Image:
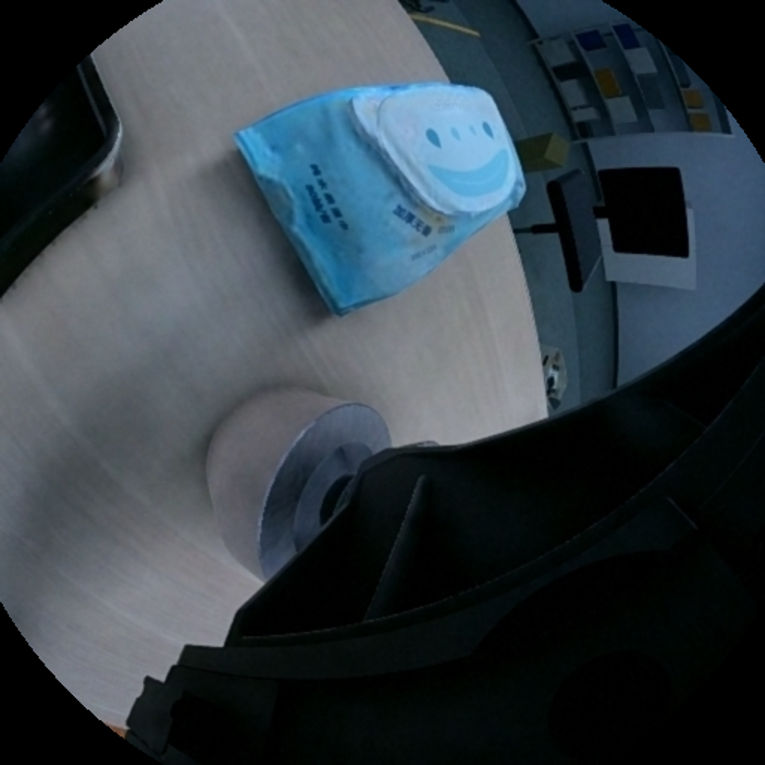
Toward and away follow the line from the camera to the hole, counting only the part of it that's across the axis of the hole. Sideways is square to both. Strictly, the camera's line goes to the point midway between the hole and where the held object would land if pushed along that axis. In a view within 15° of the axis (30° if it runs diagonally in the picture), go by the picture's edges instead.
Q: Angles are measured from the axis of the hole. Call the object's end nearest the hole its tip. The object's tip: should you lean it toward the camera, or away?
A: toward
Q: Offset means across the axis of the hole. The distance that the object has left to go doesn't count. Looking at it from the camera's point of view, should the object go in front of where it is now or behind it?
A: behind
